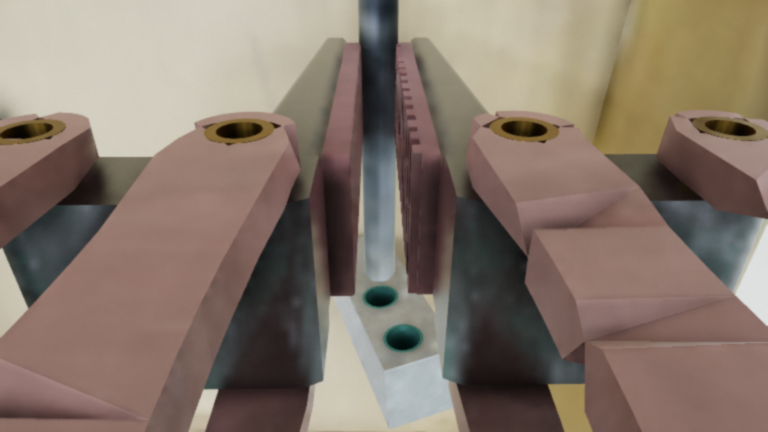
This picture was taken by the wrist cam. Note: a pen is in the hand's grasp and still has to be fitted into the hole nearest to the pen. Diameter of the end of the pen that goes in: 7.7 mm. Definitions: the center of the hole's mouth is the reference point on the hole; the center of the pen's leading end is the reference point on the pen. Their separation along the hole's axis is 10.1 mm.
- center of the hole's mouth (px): (380, 296)
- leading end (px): (379, 273)
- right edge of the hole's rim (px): (395, 295)
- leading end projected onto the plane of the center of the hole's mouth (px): (382, 303)
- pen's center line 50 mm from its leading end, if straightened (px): (363, 85)

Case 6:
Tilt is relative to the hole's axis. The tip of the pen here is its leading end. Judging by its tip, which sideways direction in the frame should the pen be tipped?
Right

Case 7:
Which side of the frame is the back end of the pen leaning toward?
Right

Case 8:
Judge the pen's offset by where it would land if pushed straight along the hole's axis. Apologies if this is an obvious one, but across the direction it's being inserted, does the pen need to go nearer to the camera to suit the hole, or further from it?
further

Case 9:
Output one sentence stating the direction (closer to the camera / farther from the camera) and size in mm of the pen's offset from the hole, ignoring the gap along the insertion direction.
The pen is 3.2 mm closer to the camera.

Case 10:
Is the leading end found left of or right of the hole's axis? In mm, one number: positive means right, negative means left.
+0.3

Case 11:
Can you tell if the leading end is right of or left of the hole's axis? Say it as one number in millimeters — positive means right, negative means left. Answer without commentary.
+0.3

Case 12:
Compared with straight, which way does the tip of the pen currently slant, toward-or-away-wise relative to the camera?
Away from the camera

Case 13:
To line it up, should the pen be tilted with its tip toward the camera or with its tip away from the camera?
Tilt it 5° with its tip toward the camera.
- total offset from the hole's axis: 3.2 mm
